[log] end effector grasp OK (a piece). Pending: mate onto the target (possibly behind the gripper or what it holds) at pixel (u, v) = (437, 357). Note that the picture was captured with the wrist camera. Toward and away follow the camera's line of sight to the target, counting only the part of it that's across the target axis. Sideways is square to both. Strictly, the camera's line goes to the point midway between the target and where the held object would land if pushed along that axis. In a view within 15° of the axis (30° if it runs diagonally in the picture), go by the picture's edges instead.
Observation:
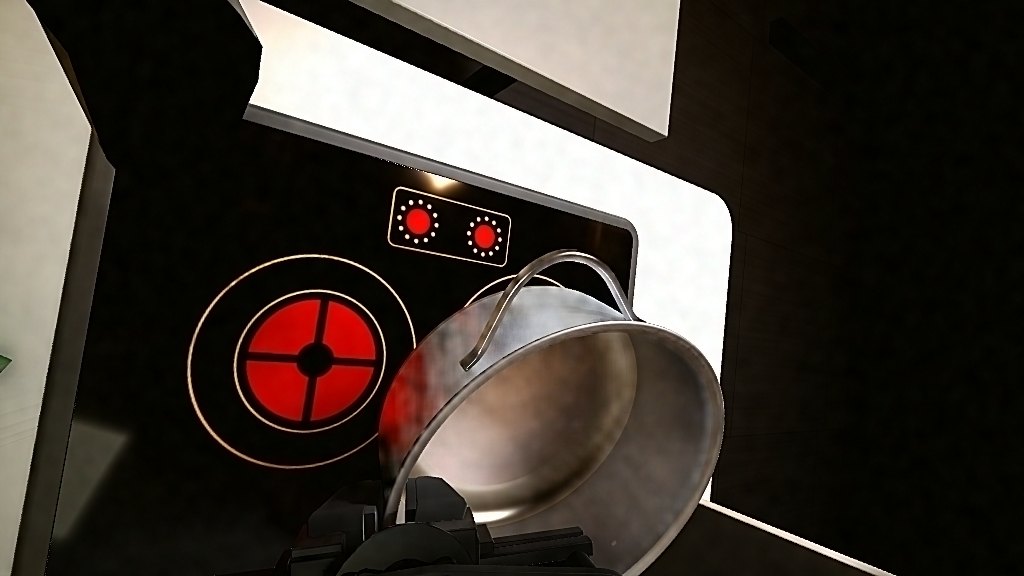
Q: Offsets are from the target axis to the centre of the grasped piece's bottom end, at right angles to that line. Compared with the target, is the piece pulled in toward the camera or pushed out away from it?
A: Pushed out
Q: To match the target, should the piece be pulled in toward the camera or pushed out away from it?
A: Pulled in
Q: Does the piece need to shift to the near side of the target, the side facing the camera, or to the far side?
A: near
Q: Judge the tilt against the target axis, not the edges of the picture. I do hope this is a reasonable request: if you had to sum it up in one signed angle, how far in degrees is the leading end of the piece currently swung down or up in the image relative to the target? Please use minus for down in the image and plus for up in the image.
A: +22°
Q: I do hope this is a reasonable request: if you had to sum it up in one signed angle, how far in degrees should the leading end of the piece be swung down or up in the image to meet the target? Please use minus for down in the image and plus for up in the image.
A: -22°
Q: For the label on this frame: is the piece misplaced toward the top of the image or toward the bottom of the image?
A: Bottom
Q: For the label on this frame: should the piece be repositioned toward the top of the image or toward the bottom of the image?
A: Top
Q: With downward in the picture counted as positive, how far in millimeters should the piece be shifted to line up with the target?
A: -8.8 mm
